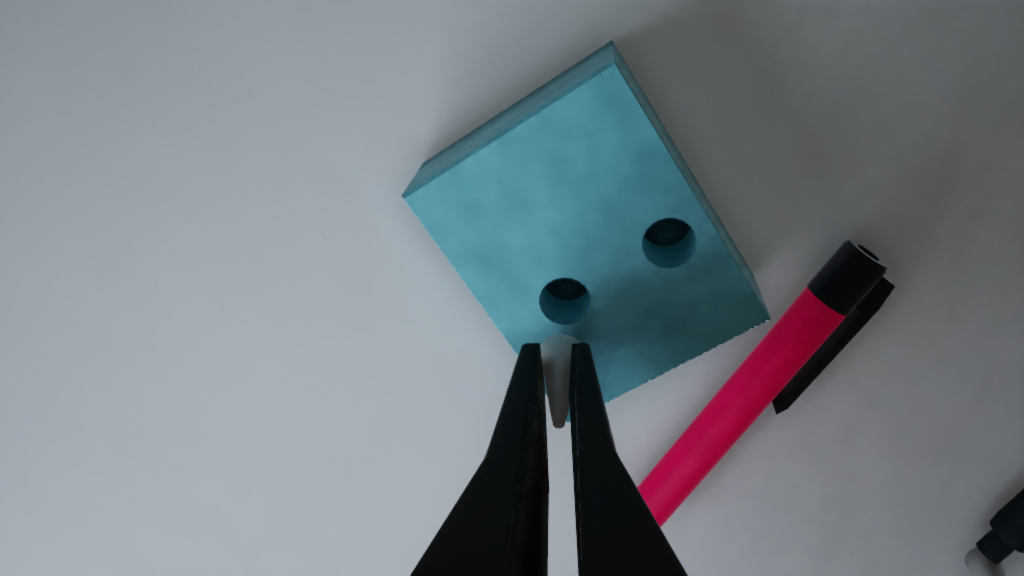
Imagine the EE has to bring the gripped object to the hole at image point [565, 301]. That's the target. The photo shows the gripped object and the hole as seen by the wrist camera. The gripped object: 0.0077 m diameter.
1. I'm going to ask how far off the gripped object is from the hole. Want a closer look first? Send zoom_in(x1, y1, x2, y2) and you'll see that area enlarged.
zoom_in(460, 260, 660, 460)
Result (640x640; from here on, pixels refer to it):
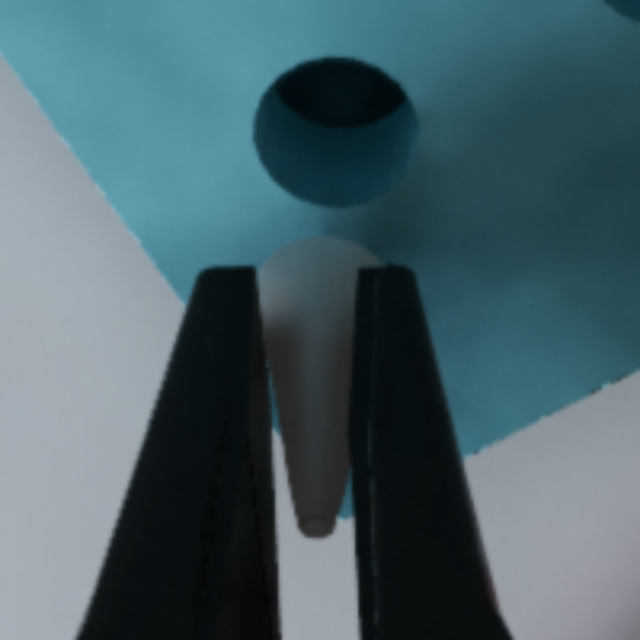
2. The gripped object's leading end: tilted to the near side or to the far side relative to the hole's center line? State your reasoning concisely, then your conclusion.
Leading end at [323, 284]
10 mm back along its center line: [319, 405]
If it were straight, that would be at [315, 367]
The difference has a component of 40.9 px to the far side
At about 15.42 px/mm, that's 40.9 / 15.42 = 2.7 mm
Its rear end leans asin(2.7 / 10) = 16° that way, so its leading end points to the near side
Final answer: Near side
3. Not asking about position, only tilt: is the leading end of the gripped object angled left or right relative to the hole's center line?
Left
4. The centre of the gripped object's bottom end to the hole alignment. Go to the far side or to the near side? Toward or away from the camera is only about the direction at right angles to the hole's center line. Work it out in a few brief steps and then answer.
Leading end at [323, 284], hole at [336, 133]
Gap along the axis ≈ 4.2 mm
Pushed straight in, it lands at [326, 252]
Its miss has a component of 119.3 px to the far side
Scale that way ≈ 14.93 px/mm
Offset = 119.3 / 14.93 = 8.0 mm
Final answer: Near side
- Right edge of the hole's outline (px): [419, 140]
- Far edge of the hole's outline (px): [329, 207]
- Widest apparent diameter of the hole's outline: 165 px
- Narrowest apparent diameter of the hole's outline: 149 px
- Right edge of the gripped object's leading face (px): [388, 288]
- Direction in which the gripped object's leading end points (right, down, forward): [0.07, -0.63, 0.77]
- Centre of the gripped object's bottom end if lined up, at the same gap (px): [333, 163]
